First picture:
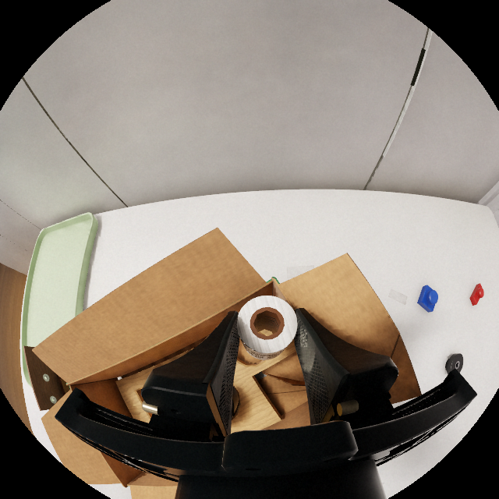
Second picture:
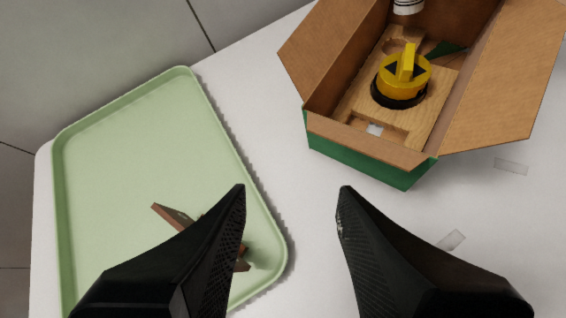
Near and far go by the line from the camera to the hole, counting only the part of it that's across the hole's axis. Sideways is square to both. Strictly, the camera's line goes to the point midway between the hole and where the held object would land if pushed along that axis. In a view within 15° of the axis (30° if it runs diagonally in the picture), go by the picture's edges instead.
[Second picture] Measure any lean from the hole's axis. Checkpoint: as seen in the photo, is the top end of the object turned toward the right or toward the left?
left
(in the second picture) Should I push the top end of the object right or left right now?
Right
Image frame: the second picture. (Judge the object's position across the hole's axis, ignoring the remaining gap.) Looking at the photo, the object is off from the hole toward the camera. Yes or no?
No
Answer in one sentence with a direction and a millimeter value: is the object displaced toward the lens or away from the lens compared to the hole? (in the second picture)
It is displaced 18.9 mm away from the lens.
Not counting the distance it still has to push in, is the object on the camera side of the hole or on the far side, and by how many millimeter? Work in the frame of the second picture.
On the far side, 18.9 mm.
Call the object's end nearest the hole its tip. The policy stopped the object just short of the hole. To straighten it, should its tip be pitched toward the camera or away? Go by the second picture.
Its tip should be pitched away from the camera.
